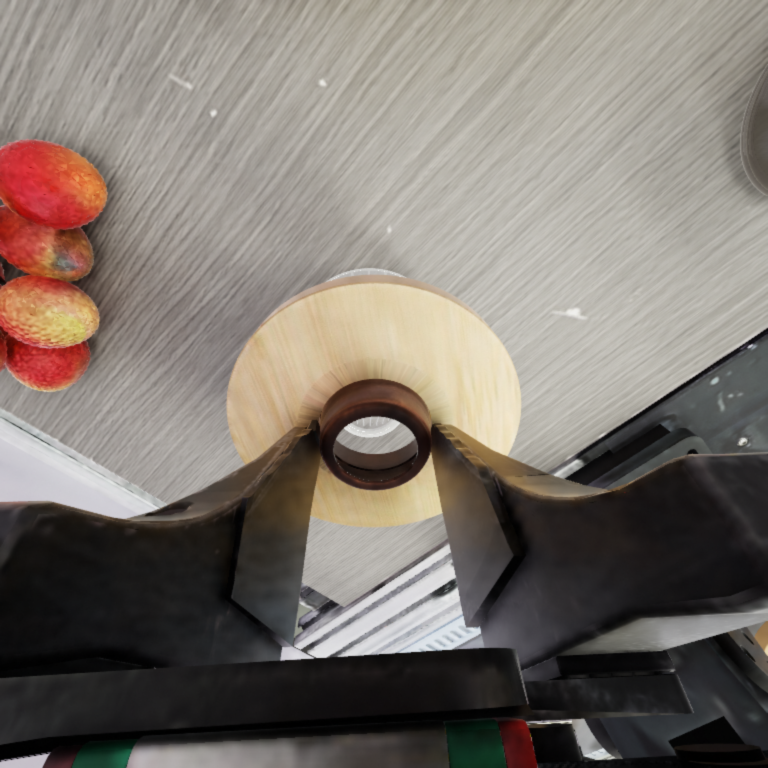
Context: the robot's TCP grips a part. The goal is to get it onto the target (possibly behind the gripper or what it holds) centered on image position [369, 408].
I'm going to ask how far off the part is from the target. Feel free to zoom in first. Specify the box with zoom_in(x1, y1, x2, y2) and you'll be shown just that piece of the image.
zoom_in(110, 210, 470, 570)
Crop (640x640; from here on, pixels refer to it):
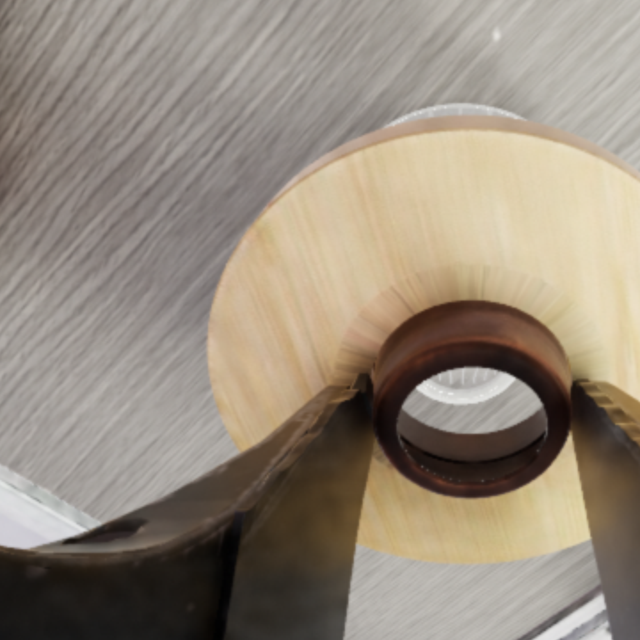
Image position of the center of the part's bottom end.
(471, 359)
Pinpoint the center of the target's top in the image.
(461, 352)
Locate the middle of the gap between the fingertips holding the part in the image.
(470, 371)
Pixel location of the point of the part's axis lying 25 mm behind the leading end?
(472, 423)
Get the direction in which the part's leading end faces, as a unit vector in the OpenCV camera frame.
[-0.03, -0.48, 0.88]
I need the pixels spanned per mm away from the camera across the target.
3.4
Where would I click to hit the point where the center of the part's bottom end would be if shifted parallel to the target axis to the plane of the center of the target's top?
(471, 351)
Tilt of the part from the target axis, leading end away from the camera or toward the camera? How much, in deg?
toward, 2.2 deg
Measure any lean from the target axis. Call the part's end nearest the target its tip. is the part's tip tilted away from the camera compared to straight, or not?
no
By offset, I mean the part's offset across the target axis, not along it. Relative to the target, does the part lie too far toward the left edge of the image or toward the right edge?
It lies too far toward the right edge.
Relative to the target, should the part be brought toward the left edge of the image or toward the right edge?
It should be brought toward the left edge.
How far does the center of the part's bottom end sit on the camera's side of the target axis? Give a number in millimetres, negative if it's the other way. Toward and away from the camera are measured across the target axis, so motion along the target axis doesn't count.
0.1
